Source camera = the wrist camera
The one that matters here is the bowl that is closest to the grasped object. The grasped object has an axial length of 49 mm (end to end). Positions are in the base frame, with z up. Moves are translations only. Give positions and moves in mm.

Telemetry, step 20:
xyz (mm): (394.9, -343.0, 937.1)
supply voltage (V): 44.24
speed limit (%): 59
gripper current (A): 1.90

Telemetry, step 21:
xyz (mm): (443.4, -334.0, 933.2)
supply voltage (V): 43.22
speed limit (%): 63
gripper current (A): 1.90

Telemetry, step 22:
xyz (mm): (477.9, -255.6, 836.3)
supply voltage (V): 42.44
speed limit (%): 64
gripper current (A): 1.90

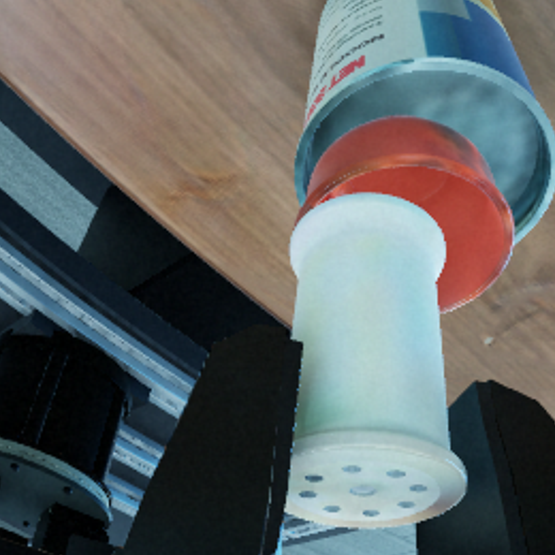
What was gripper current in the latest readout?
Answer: 1.90 A
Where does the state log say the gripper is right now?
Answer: (477.9, -255.6, 836.3)
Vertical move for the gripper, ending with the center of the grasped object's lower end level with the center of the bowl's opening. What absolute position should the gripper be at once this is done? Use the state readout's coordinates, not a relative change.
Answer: (477.9, -255.6, 826.3)
